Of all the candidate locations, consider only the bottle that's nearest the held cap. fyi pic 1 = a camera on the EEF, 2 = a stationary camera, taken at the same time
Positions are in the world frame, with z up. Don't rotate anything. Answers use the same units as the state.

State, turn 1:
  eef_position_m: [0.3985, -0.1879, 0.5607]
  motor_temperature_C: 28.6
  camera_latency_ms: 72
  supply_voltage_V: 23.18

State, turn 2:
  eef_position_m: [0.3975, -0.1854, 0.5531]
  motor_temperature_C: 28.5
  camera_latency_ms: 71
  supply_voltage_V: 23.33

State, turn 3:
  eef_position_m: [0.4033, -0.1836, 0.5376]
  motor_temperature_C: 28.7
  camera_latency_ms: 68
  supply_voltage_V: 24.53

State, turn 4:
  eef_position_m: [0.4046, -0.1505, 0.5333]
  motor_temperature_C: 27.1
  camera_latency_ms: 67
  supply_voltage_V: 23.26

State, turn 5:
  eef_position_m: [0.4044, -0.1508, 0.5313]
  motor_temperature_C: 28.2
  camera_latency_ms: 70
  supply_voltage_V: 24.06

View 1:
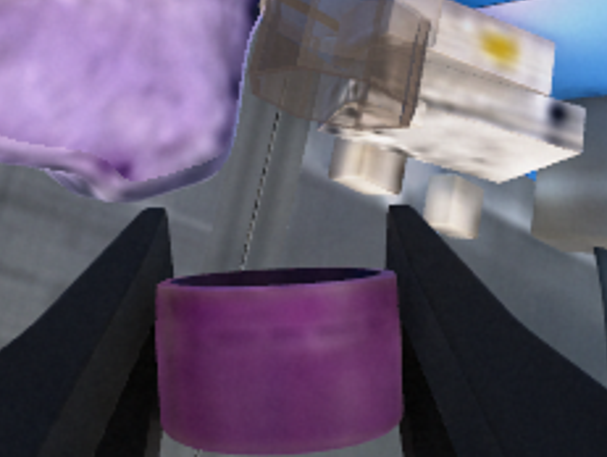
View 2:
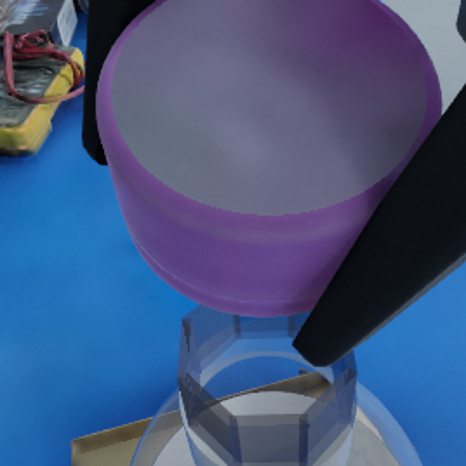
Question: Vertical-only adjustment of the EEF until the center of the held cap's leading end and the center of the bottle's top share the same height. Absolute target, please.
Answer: [0.4044, -0.1508, 0.5065]
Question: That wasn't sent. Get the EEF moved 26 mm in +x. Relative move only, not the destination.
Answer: [0.0260, 0.0000, 0.0000]
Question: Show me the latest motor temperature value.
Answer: 28.2 C
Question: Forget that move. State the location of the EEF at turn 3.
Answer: [0.4033, -0.1836, 0.5376]
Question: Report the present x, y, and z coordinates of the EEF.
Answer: [0.4044, -0.1508, 0.5313]
